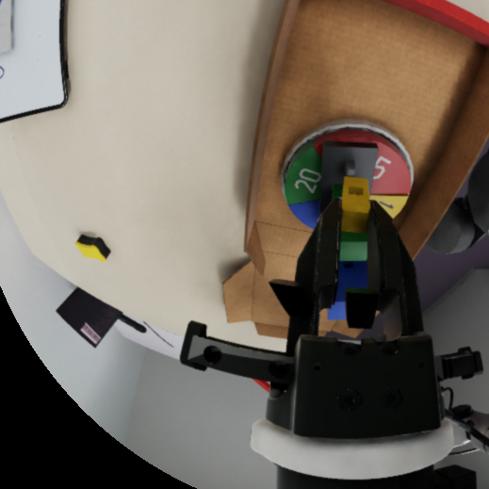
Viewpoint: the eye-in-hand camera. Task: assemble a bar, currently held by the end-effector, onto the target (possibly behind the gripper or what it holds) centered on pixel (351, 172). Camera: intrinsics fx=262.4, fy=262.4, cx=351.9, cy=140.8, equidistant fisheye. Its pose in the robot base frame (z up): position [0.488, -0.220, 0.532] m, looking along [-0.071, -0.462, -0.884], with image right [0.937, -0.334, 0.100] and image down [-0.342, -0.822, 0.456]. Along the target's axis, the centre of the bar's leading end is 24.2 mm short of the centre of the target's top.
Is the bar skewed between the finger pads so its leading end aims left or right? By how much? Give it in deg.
right, 3 degrees
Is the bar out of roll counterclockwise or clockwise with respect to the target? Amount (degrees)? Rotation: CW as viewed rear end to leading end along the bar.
clockwise, 2 degrees
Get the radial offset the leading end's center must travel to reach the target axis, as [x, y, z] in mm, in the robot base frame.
[-1.5, -4.9, 0.0]
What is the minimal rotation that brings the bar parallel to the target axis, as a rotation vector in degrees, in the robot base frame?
[13, 2, 0]
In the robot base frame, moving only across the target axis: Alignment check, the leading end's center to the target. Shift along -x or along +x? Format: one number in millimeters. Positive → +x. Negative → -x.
-1.5
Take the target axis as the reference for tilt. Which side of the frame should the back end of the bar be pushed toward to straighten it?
Right
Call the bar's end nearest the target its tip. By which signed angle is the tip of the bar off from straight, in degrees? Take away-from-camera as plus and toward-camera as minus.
+13°
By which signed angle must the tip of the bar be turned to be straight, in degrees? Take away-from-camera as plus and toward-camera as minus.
-13°
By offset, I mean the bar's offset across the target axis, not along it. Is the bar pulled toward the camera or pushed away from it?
pulled
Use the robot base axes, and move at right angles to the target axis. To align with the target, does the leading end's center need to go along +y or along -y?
-y
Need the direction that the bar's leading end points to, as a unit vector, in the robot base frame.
[0.03, -0.23, -0.97]
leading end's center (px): (354, 187)
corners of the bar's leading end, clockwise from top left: (344, 176), (367, 178), (364, 198), (341, 196)
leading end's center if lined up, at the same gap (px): (354, 194)
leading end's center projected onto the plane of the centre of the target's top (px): (350, 166)
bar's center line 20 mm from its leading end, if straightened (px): (358, 209)
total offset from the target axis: 5.1 mm
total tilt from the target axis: 14 degrees
